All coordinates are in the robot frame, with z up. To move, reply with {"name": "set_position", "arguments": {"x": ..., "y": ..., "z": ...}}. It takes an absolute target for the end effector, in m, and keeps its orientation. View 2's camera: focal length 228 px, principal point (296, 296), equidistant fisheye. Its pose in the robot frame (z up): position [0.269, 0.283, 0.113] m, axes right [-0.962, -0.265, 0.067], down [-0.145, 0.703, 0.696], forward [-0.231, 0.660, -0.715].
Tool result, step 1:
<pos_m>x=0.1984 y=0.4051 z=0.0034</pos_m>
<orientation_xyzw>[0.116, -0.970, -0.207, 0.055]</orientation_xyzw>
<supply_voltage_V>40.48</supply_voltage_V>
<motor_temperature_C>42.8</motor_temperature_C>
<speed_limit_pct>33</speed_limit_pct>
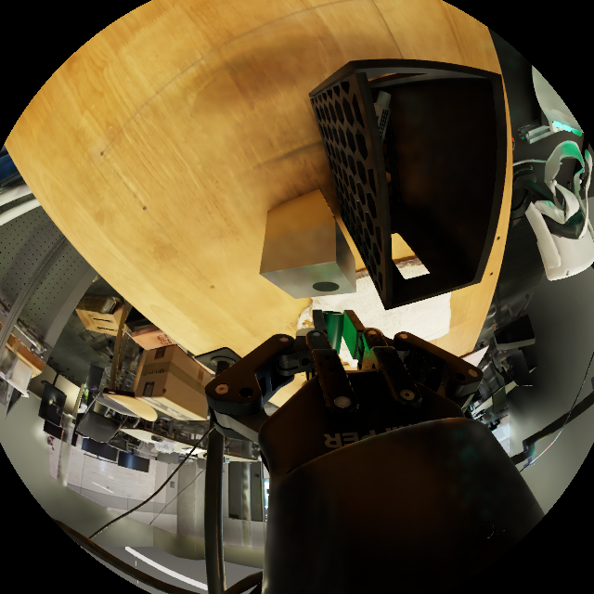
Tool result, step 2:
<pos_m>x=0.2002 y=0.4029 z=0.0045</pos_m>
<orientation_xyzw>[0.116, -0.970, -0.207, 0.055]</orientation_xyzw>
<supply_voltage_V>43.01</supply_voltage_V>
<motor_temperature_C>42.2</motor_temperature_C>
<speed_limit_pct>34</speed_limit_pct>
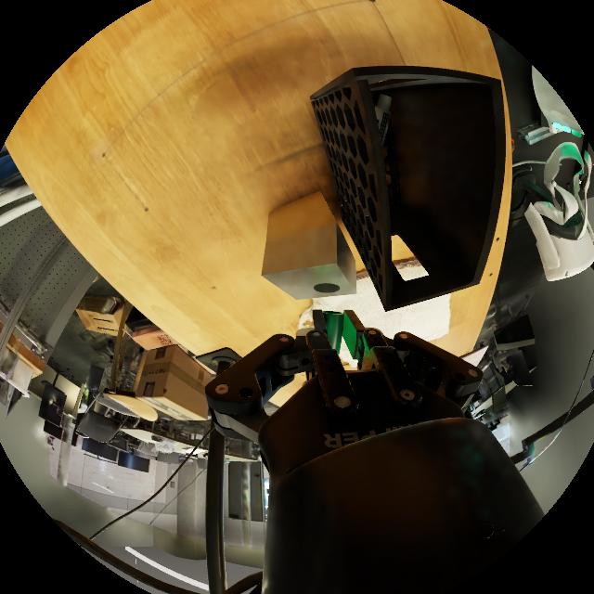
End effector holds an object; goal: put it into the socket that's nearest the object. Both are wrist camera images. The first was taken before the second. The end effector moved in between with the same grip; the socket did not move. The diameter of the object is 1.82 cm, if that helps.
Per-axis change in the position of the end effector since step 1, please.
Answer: x=0.0018 y=-0.0022 z=0.0011
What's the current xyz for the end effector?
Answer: x=0.2002 y=0.4029 z=0.0045
